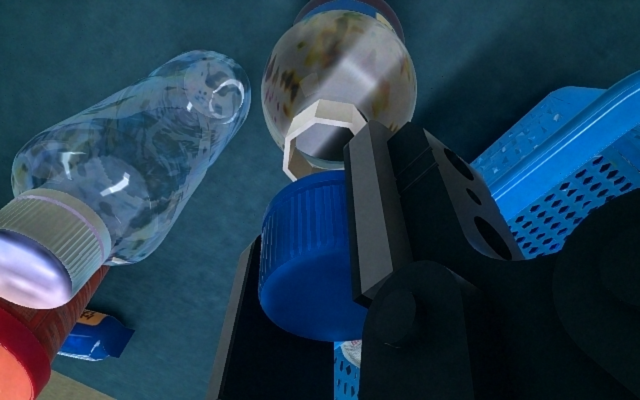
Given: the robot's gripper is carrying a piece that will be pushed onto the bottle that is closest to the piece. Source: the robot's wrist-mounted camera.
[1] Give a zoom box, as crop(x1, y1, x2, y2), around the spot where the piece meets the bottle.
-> crop(180, 30, 480, 330)
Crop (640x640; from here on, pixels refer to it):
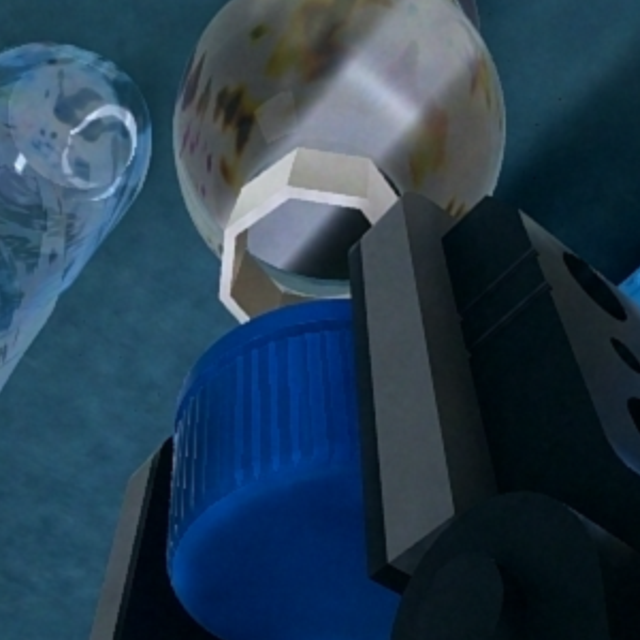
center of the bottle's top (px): (313, 279)
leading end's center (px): (335, 421)
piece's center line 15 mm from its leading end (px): (347, 551)
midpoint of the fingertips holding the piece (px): (337, 434)
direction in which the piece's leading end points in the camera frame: [-0.03, -0.67, 0.74]
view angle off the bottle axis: 27°
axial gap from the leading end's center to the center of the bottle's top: 30.3 mm
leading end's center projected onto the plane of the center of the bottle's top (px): (349, 280)
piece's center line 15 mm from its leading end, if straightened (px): (324, 529)

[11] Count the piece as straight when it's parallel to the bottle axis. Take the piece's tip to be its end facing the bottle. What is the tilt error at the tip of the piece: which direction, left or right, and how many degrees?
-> Left, 8°

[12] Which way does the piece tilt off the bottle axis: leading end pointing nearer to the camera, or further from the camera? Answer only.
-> nearer

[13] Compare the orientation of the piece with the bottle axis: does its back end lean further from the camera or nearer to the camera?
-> further
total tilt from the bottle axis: 13°
